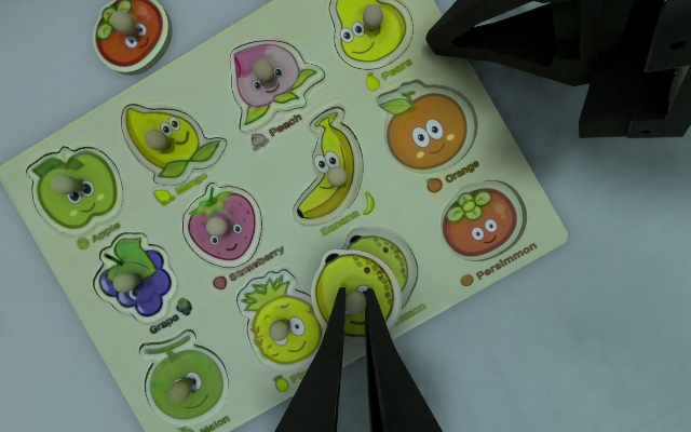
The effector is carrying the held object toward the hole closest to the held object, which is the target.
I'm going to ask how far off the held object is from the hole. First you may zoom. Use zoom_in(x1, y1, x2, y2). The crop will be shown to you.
zoom_in(240, 180, 430, 370)
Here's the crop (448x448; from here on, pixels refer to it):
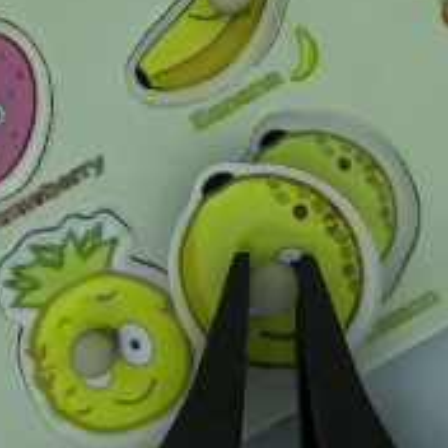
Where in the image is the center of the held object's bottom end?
[273, 270]
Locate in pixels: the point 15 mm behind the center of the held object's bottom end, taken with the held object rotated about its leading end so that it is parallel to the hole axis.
[274, 295]
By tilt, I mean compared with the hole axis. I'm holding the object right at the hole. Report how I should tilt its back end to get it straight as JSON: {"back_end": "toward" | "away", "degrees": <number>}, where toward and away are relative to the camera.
{"back_end": "away", "degrees": 4}
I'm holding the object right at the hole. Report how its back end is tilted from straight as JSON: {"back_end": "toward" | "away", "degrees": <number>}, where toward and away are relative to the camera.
{"back_end": "toward", "degrees": 4}
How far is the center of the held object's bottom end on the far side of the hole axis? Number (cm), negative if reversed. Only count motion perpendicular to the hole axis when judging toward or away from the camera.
+0.72
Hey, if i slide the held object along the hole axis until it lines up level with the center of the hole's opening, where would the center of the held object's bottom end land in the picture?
[272, 251]
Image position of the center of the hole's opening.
[323, 211]
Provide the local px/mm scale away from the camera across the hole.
3.7
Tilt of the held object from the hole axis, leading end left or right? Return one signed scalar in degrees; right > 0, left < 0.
-1
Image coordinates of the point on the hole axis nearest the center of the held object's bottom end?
[330, 226]
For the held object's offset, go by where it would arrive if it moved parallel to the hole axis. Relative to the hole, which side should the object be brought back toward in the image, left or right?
Right
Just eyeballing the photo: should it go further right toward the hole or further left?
It should go further right.
